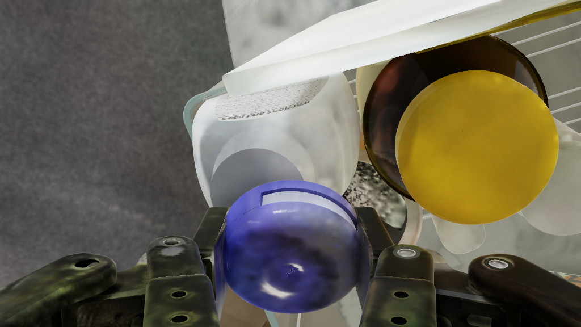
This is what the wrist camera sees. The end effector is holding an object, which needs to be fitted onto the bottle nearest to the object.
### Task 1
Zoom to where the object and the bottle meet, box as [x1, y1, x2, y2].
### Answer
[190, 67, 450, 327]
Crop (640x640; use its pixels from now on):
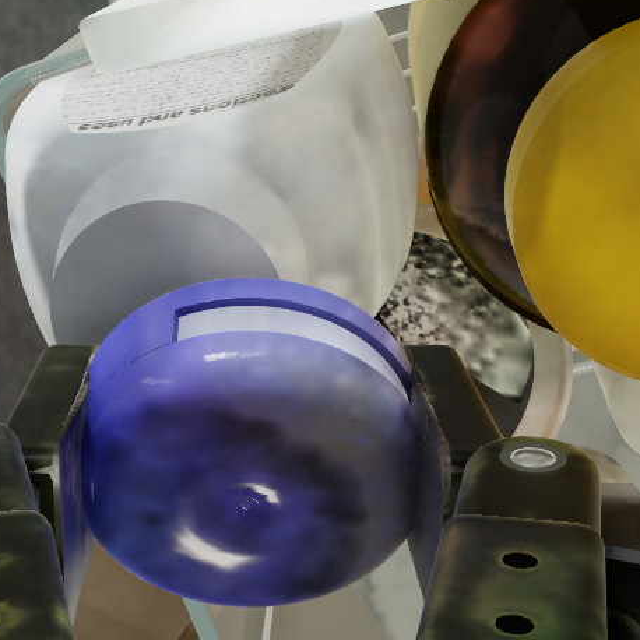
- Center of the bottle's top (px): [167, 314]
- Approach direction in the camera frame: [0.09, -0.32, 0.94]
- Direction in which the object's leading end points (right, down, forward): [0.01, -0.58, 0.81]
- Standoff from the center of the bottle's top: 12 mm
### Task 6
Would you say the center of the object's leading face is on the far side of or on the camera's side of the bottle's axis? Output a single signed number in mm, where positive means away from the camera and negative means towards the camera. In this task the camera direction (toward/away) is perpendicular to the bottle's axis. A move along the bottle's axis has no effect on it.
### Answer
4
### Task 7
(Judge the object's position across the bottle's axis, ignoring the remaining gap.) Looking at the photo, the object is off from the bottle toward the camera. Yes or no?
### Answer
No
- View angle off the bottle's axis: 24°
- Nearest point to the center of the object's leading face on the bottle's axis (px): [152, 352]
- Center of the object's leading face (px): [250, 409]
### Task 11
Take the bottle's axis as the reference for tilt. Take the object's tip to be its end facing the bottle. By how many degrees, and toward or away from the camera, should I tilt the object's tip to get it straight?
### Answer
15 degrees, away from the camera.
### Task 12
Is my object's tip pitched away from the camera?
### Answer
No.
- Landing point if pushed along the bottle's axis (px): [258, 368]
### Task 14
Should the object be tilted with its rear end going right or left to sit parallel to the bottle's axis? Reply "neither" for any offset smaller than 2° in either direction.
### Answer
Left
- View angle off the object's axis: 43°
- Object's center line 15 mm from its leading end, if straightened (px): [239, 469]
